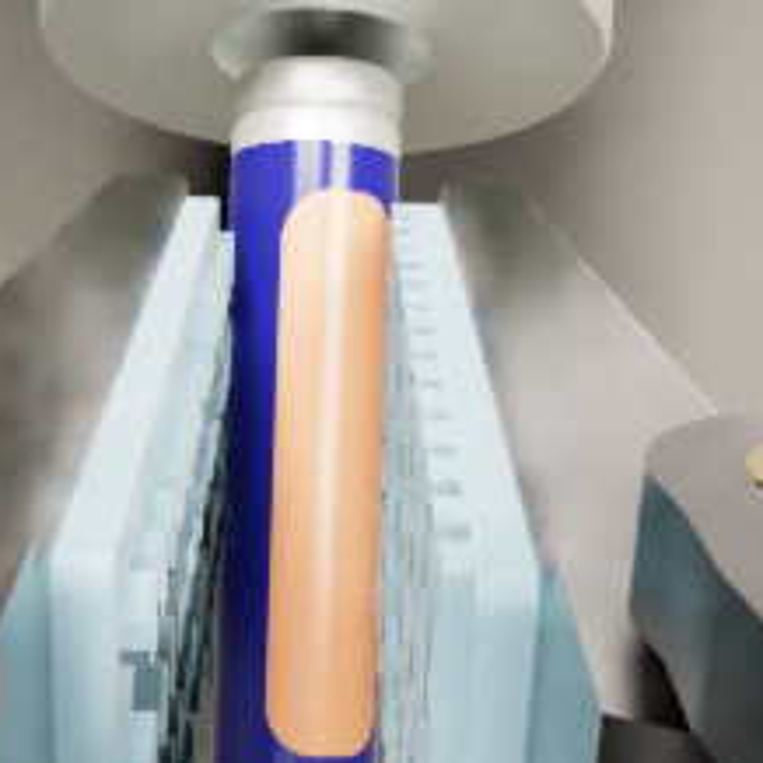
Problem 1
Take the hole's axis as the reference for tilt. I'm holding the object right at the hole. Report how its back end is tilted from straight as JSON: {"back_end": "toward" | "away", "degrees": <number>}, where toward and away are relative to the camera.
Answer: {"back_end": "away", "degrees": 5}
